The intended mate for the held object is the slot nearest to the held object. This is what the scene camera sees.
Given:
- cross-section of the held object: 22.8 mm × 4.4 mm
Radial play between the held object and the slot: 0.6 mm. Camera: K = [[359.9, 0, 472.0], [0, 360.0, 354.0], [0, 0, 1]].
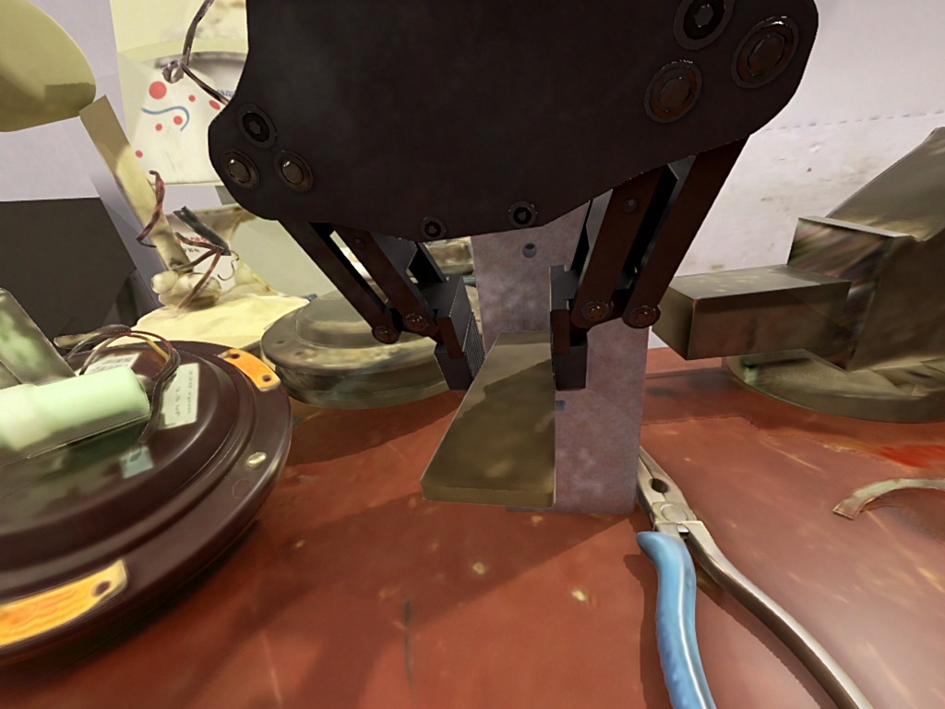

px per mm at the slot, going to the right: 2.4
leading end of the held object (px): [527, 335]
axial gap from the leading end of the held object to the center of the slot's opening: 3 mm
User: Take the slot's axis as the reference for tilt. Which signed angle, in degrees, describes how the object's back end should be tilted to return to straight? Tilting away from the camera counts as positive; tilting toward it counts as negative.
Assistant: +7°
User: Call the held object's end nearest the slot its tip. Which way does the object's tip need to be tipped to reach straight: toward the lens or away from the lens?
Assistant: Toward the lens, by 7°.
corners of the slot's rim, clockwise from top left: [505, 331], [564, 327], [564, 340], [506, 343]
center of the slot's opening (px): [534, 335]
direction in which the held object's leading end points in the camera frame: [0.21, -0.32, 0.92]
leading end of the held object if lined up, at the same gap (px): [534, 338]
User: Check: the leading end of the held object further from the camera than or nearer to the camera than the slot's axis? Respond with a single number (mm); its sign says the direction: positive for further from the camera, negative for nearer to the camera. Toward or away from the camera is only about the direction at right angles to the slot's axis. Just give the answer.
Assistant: -2
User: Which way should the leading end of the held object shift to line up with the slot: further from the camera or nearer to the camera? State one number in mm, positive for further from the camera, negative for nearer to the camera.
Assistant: 2
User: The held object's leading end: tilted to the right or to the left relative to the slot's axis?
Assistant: right
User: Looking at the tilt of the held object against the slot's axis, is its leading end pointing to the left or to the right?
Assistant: right
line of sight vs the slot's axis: 23 deg
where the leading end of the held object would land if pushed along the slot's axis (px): [527, 332]
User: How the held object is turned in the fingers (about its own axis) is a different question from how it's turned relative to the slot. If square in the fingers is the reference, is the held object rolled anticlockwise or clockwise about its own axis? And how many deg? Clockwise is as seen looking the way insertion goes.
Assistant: 1 deg clockwise
